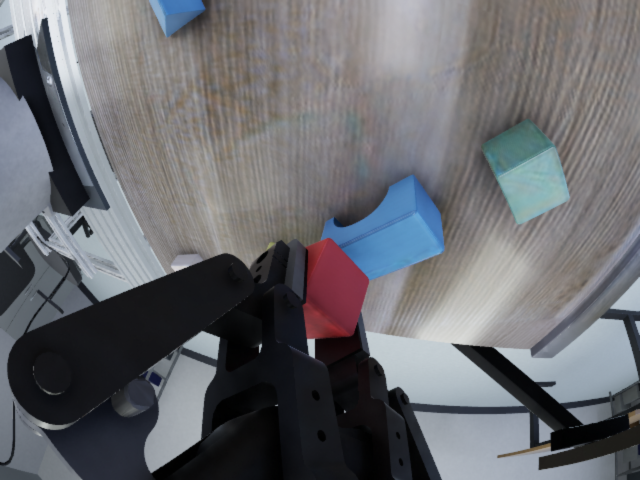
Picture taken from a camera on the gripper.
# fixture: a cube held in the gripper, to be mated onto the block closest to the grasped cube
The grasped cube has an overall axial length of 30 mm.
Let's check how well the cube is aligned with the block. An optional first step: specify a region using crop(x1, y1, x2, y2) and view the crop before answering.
crop(200, 40, 530, 370)
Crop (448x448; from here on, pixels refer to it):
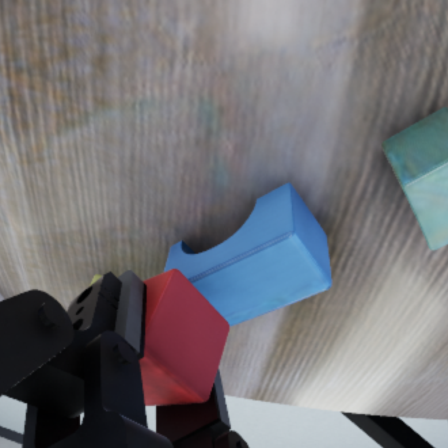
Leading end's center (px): x=172, y=306
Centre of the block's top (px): x=241, y=293
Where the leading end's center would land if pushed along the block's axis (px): x=180, y=277
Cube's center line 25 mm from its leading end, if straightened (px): x=155, y=369
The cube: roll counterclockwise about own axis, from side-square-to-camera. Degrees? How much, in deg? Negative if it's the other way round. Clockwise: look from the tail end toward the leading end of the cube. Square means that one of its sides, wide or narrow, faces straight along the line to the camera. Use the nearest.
-33
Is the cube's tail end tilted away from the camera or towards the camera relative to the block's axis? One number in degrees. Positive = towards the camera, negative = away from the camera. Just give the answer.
-1
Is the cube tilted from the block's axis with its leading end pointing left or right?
Right
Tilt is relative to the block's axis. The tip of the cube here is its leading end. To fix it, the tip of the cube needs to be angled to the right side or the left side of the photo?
It needs to be angled to the left side.
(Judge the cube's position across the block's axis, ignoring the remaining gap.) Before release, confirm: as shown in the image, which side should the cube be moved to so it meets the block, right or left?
Right
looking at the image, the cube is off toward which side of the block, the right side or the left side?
the left side
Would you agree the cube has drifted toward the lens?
Yes
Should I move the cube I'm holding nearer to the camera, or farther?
I should move it farther.
